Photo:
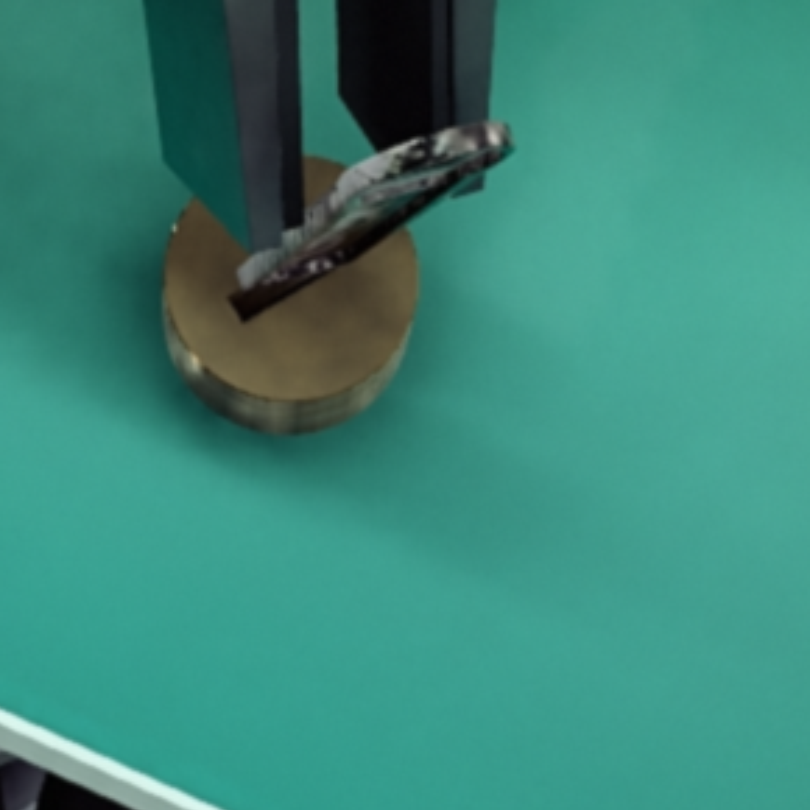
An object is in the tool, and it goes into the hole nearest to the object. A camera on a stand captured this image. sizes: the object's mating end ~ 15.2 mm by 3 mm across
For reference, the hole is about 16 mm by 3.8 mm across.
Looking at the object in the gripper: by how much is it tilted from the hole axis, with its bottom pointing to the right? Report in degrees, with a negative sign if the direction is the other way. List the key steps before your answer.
Bottom at (294, 266)
50 mm back along its center line: (438, 155)
If it were straight, that would be at (308, 159)
The difference has a component of 131.4 px to the right
At about 9.23 px/mm, that's 131.4 / 9.23 = 14.2 mm
Its top leans asin(14.2 / 50) = 16° that way, so its bottom points to the left
=> -16

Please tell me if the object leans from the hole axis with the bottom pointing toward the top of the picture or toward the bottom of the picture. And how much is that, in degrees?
down, 1°

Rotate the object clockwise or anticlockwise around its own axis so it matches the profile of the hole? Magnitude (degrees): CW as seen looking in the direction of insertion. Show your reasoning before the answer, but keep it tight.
Across its bottom, its midline runs from (290, 254) to (298, 277)
Matched to the hole, that would run from (288, 255) to (301, 277)
So it's rolled about 13° clockwise
=> anticlockwise, 13°

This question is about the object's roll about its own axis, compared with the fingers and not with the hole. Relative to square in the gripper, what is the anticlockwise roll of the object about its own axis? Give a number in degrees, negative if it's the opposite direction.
-1
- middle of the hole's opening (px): (291, 276)
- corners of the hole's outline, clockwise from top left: (226, 297), (339, 230), (356, 256), (242, 323)
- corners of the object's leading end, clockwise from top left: (235, 269), (345, 239), (353, 263), (243, 292)
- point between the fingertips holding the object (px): (321, 167)
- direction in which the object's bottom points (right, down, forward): [-0.32, 0.18, 0.93]
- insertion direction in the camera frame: [-0.03, 0.16, 0.99]
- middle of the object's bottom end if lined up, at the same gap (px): (292, 269)
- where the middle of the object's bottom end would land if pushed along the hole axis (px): (293, 273)
